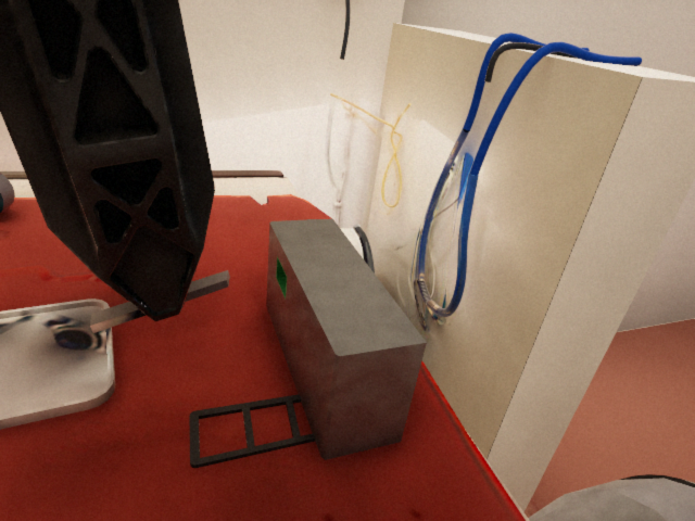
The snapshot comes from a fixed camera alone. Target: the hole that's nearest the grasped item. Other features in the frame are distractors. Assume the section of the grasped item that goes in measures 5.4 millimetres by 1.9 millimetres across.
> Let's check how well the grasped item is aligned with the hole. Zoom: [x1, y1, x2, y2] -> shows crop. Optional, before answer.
[80, 120, 370, 410]
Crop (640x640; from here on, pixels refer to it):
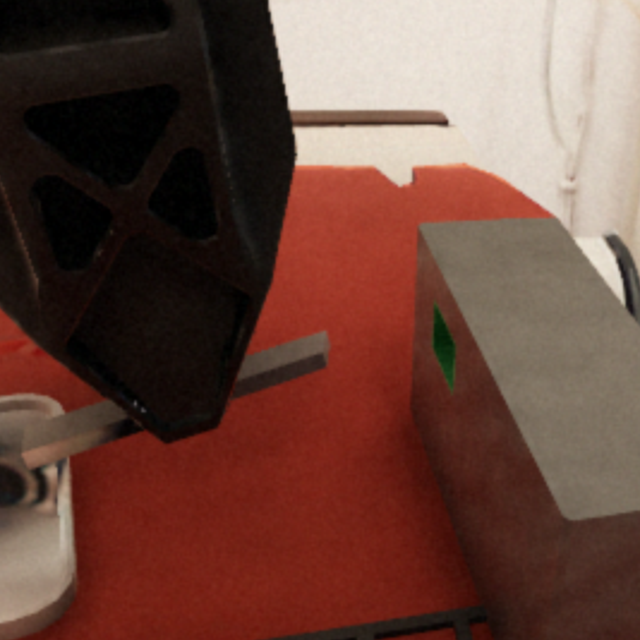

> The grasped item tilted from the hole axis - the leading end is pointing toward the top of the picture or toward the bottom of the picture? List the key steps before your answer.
Leading end at (333, 345)
30 mm back along its center line: (37, 442)
If it were straight, that would be at (22, 371)
The difference has a component of 71.5 px toward the bottom of the picture
At about 10.17 px/mm, that's 71.5 / 10.17 = 7.0 mm
Its rear end leans asin(7.0 / 30) = 13° that way, so its leading end points toward the top of the picture
Answer: up

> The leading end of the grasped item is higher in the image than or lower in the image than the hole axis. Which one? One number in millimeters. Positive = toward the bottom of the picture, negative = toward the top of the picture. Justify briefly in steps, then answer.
Leading end at (333, 345), hole at (443, 346)
Gap along the axis ≈ 13.0 mm
Pushed straight in, it lands at (450, 335)
Its miss has a component of 10.3 px toward the top of the picture
Scale that way ≈ 8.67 px/mm
Offset = 10.3 / 8.67 = 1.2 mm
Answer: -1.2

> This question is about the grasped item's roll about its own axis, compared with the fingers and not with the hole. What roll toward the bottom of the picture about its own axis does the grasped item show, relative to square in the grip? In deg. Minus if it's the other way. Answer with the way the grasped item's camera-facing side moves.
-6

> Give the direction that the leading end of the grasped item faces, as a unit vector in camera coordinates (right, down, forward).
[0.88, -0.31, 0.37]

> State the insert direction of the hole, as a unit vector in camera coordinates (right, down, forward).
[0.93, -0.07, 0.36]
